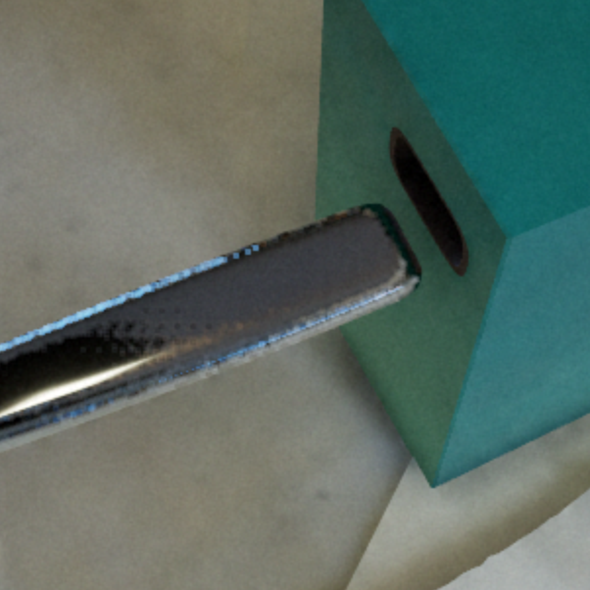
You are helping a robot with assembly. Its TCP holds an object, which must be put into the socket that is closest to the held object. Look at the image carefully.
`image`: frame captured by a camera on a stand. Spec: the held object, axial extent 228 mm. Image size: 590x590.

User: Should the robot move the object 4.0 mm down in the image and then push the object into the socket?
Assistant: No. That move goes the wrong way. Swing the object's rear end 5 degrees toward the camera, pivoting on its leading end. Shift the object 4.0 mm up in the image. Then guide it straight in.
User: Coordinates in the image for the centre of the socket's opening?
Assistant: x=427, y=202
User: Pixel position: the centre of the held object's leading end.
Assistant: x=407, y=242
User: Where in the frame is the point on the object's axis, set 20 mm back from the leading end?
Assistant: x=270, y=294
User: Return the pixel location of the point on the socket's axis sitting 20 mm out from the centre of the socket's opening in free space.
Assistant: x=295, y=254
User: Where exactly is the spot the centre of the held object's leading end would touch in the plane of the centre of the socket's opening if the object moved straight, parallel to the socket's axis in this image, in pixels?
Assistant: x=438, y=229
